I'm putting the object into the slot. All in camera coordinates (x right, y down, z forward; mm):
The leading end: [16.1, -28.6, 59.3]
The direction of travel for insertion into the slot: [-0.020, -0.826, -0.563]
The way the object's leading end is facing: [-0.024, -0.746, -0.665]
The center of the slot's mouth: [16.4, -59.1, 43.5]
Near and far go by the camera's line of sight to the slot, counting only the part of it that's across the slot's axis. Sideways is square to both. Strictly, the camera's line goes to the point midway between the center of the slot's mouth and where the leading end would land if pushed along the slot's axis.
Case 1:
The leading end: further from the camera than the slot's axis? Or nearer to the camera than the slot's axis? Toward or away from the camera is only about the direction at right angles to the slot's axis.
Nearer
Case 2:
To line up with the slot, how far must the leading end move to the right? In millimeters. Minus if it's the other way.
0.1
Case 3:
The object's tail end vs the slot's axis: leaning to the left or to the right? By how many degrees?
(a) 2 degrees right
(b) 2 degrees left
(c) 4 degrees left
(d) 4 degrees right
b
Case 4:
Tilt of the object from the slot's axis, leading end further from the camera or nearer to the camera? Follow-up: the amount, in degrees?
7 degrees nearer
